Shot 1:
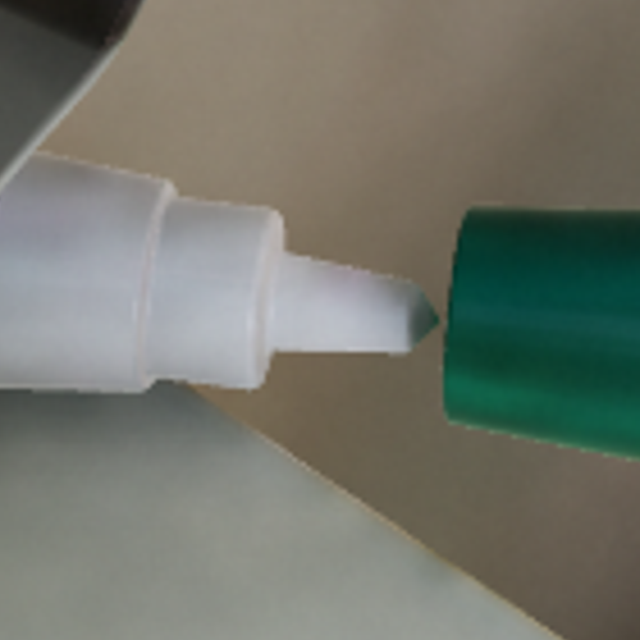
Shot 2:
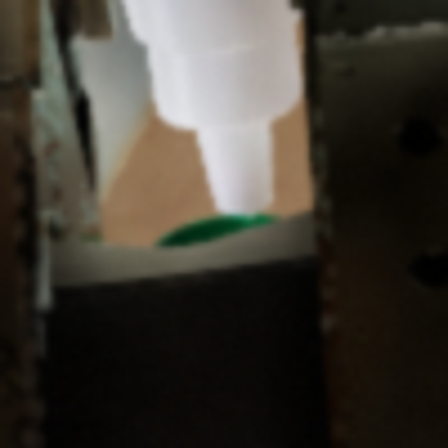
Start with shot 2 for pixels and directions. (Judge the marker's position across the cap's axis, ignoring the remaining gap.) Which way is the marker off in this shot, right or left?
It's off to the right.
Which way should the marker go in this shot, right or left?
It should go left.
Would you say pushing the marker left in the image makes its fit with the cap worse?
No
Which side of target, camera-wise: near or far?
Far.
